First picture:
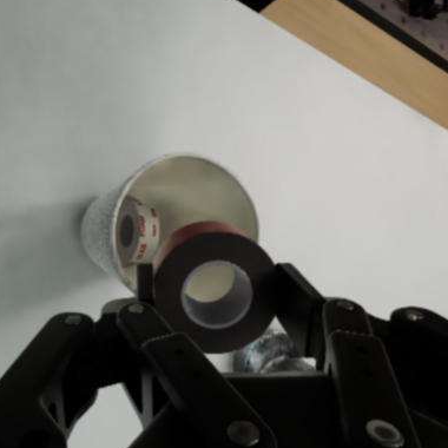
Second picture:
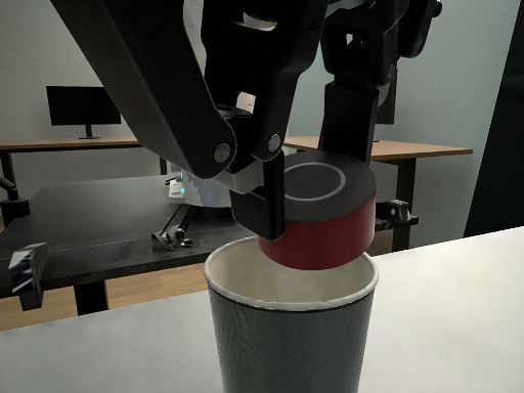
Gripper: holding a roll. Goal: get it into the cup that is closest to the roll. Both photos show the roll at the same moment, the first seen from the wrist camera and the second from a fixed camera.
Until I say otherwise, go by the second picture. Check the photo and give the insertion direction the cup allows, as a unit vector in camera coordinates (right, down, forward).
[0.01, 0.97, 0.23]
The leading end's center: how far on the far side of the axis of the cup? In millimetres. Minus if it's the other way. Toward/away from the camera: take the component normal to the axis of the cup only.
-15.7
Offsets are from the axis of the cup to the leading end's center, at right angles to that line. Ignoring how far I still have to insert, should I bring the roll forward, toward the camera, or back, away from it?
I should bring it back.
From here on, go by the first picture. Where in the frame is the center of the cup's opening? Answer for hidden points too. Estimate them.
(191, 235)
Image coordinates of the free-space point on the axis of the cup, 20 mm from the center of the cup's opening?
(210, 235)
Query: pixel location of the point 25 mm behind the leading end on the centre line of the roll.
(217, 295)
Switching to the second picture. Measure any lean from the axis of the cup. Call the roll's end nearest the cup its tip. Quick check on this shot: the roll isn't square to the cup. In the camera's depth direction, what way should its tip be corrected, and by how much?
Toward the camera, 22°
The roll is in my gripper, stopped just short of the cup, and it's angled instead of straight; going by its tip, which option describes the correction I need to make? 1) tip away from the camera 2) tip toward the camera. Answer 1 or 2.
2
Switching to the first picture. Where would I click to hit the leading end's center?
(207, 276)
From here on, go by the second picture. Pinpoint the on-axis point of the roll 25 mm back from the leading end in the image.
(310, 181)
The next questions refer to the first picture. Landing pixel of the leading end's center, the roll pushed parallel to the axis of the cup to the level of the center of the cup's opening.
(184, 271)
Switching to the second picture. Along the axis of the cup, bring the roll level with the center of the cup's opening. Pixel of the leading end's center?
(313, 276)
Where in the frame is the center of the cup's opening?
(290, 262)
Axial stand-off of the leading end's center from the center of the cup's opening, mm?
24.2 mm
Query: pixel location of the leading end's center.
(314, 227)
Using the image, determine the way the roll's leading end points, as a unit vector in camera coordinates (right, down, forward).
[0.15, 0.81, 0.56]
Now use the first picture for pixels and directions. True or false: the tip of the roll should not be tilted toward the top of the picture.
True
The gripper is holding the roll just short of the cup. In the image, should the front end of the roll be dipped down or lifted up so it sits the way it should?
down
